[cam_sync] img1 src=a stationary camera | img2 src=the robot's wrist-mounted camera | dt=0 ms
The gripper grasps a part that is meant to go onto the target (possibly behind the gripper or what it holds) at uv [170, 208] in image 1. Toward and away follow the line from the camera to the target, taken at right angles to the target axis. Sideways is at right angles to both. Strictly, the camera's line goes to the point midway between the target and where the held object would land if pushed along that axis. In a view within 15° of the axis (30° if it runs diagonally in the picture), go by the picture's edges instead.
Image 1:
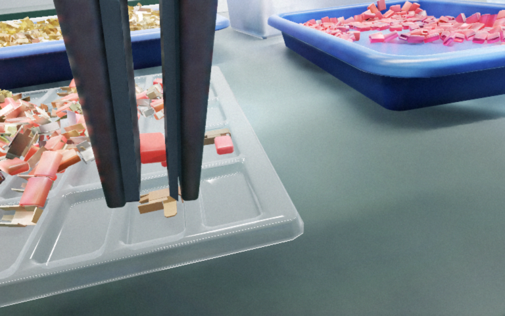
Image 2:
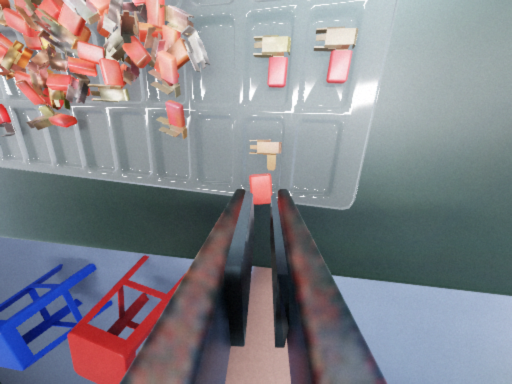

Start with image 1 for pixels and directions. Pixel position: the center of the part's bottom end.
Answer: [152, 154]

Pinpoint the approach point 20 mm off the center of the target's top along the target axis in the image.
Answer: [156, 159]

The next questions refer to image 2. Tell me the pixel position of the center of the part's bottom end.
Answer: [261, 187]

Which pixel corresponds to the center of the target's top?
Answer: [271, 162]

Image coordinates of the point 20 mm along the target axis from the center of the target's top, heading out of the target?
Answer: [263, 170]

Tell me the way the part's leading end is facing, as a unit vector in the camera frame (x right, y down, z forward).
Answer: [0.05, -0.32, 0.94]

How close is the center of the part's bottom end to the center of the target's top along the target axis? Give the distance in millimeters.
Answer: 25.1 mm

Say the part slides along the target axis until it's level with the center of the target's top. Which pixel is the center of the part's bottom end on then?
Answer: [270, 174]

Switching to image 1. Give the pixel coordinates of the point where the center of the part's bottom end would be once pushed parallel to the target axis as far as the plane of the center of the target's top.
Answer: [170, 219]

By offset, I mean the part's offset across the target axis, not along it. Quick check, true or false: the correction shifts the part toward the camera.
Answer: False

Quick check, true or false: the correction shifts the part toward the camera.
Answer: False

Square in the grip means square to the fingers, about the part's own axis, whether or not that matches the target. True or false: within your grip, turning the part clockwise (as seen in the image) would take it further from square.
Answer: False

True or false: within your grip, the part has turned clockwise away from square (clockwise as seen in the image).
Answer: False

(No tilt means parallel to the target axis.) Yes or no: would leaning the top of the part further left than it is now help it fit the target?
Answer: yes

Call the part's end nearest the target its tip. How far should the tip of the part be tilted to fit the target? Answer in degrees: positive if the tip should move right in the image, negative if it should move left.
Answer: +10°
